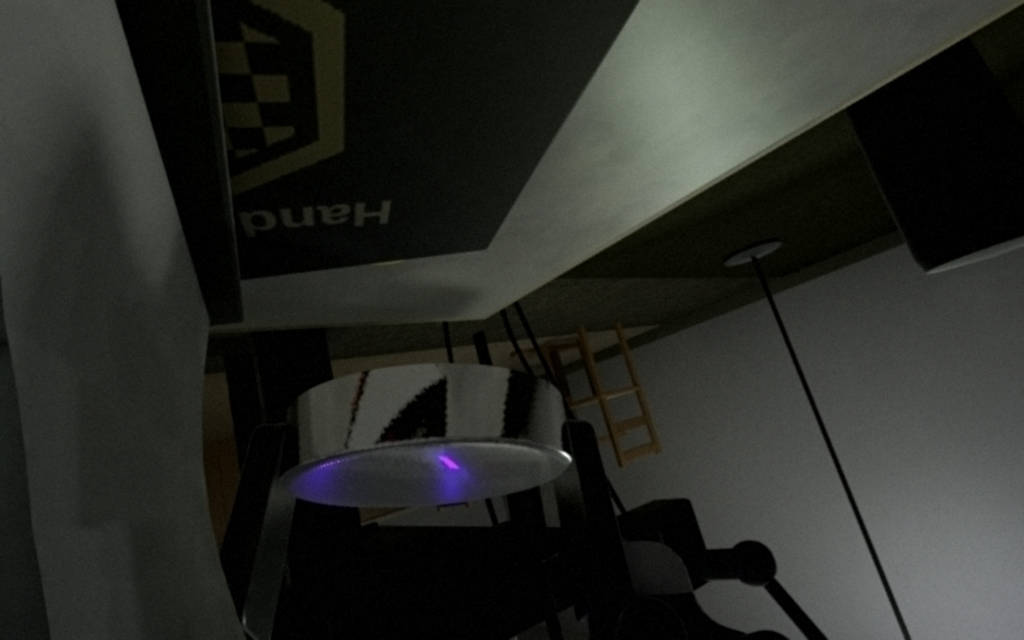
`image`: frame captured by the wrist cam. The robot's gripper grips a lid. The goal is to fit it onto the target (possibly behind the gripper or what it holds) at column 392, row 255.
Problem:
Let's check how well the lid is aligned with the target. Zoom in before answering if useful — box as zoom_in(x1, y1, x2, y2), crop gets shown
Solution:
zoom_in(220, 150, 610, 540)
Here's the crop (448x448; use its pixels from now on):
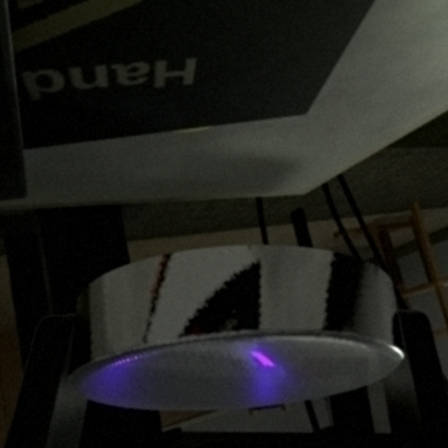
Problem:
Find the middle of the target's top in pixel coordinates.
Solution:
[198, 121]
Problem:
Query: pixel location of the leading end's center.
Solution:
[242, 307]
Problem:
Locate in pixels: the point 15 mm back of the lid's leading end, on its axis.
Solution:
[244, 382]
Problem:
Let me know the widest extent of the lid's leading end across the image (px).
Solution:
317 px
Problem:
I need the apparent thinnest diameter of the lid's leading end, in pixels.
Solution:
101 px
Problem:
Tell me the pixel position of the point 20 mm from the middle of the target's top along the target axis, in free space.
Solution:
[217, 205]
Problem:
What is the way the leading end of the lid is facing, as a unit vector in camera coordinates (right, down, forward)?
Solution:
[-0.10, -0.87, 0.47]
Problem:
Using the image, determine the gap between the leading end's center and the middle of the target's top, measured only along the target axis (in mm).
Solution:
42.8 mm
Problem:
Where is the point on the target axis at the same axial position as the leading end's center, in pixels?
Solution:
[240, 308]
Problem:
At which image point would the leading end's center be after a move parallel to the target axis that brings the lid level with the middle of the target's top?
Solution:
[199, 120]
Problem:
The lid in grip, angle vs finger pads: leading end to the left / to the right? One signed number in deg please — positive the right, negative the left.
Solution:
-2
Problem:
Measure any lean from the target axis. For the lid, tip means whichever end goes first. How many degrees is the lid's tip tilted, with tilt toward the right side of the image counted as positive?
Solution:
11°
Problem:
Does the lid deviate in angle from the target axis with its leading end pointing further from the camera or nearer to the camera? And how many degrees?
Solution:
further, 14°
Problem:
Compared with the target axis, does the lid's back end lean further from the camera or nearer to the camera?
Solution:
nearer
